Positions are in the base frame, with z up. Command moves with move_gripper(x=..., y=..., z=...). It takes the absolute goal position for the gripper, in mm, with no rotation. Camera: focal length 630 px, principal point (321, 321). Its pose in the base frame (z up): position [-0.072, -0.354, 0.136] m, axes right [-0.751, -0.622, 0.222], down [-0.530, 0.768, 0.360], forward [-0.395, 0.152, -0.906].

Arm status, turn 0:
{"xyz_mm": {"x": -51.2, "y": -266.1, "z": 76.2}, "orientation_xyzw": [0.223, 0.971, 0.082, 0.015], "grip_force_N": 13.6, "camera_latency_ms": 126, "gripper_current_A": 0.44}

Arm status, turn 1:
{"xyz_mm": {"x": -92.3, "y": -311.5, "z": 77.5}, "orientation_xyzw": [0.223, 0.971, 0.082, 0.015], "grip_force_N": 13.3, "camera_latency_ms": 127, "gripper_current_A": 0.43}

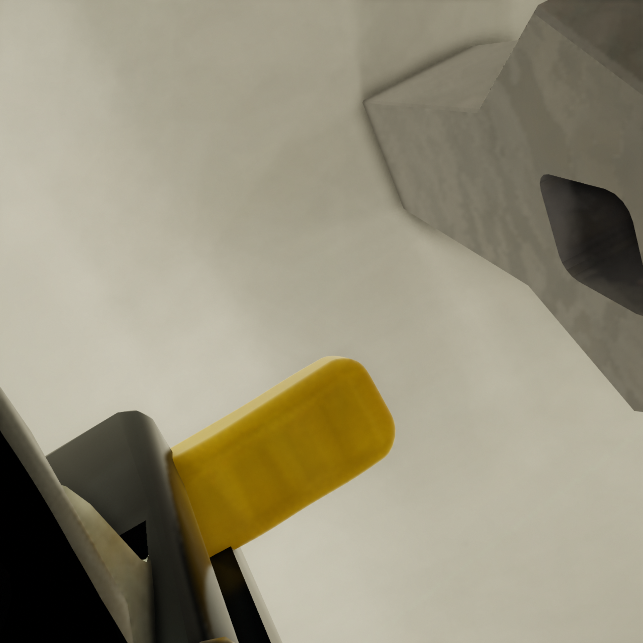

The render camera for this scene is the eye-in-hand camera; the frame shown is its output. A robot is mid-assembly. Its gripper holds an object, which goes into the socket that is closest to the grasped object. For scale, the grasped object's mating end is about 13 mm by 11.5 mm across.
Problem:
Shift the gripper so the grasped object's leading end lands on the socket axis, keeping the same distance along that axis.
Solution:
move_gripper(x=-89.8, y=-312.7, z=75.6)
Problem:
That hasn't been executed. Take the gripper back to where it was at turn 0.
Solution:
move_gripper(x=-51.2, y=-266.1, z=76.2)
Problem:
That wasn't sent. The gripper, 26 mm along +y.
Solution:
move_gripper(x=-92.3, y=-285.5, z=77.5)
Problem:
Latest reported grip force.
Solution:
13.3 N
